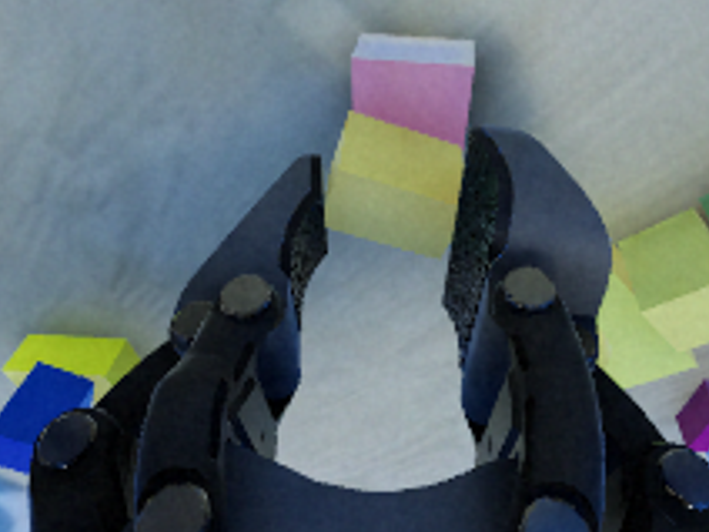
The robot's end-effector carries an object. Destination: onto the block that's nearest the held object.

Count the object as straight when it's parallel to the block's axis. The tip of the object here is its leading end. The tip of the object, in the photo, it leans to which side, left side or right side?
left
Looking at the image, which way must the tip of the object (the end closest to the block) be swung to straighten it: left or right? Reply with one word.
right
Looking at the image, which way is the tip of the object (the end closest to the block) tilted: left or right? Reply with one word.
left
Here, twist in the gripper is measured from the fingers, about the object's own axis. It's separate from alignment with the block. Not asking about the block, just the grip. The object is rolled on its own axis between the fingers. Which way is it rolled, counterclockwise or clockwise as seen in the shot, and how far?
Clockwise, 18.3°
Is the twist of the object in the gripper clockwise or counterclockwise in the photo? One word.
clockwise
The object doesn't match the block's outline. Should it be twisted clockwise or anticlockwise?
anticlockwise
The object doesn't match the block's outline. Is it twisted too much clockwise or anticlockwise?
clockwise
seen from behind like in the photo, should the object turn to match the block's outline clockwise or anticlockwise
anticlockwise
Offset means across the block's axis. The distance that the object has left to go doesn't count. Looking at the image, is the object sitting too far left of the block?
Yes
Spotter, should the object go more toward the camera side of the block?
Yes
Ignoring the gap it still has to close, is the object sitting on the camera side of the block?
No
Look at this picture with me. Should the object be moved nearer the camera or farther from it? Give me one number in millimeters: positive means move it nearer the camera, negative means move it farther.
+12.8 mm
